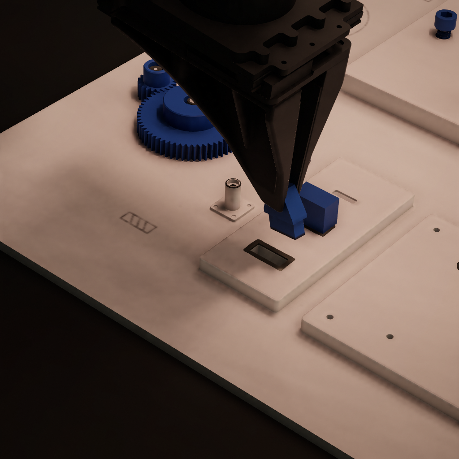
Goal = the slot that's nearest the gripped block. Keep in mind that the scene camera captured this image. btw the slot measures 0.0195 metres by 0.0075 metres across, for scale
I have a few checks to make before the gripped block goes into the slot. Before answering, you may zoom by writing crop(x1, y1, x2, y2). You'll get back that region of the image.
crop(230, 170, 350, 290)
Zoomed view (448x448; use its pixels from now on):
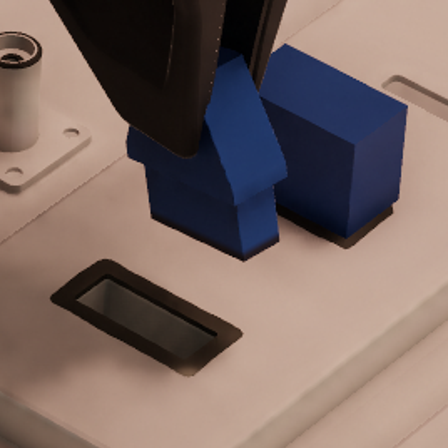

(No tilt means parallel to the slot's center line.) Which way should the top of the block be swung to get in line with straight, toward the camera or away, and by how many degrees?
Toward the camera, 7°

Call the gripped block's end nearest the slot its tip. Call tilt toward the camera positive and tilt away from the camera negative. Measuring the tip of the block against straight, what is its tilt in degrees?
+7°

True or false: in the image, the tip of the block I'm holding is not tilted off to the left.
True

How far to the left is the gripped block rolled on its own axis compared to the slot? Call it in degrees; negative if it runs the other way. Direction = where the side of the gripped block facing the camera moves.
+9

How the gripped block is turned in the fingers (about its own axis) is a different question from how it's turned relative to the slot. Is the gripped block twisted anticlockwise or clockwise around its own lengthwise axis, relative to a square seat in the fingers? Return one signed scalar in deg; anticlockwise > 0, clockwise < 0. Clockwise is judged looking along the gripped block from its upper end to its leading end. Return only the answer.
-9
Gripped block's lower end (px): [215, 229]
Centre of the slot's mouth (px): [145, 316]
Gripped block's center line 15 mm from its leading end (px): [201, 131]
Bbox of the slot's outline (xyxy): [71, 272, 220, 360]
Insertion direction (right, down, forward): [-0.03, 0.79, 0.62]
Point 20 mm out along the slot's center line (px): [152, 197]
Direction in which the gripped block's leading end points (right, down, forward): [0.14, 0.86, 0.50]
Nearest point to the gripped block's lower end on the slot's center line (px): [151, 226]
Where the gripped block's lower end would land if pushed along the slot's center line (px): [208, 319]
